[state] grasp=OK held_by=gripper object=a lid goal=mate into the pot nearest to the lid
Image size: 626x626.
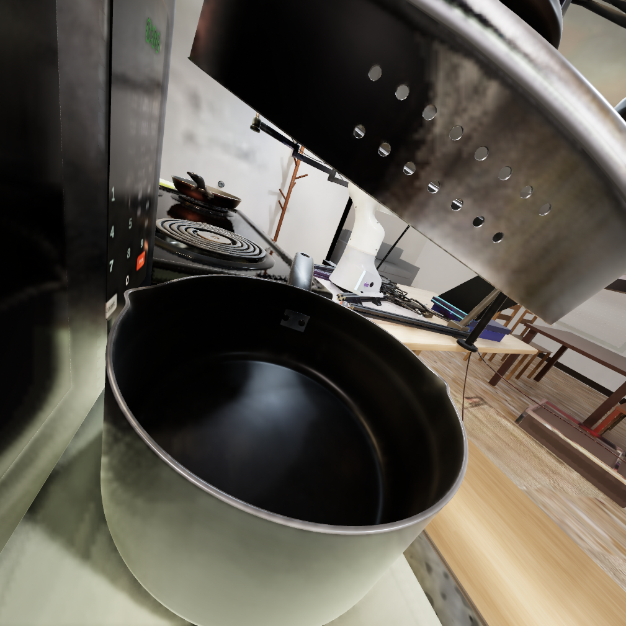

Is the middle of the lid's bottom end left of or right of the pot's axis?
right

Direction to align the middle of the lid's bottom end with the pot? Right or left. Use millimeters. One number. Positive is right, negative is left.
-5.4

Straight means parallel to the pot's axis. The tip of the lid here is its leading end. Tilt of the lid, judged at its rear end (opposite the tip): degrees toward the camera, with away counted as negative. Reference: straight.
7°

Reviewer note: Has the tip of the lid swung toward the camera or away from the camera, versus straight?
The tip has swung 7° away from the camera.

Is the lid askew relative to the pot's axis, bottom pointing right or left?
left

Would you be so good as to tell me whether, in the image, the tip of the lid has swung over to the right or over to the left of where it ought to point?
It has swung 14° over to the left.

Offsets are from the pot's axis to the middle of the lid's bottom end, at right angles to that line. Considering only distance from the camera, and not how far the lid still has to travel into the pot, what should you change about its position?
Move it closer to the camera

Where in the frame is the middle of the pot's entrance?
[306, 341]

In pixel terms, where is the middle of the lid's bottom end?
[376, 196]

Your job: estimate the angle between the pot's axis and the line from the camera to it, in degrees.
62 deg

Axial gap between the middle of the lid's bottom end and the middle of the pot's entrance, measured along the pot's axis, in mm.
95.7 mm

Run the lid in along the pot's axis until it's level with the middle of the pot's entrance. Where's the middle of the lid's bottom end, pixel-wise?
[316, 337]

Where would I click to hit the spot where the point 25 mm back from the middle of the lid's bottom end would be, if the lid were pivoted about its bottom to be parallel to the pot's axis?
[396, 147]

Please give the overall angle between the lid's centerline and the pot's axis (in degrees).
16 deg

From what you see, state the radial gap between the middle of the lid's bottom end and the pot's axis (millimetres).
11.9 mm
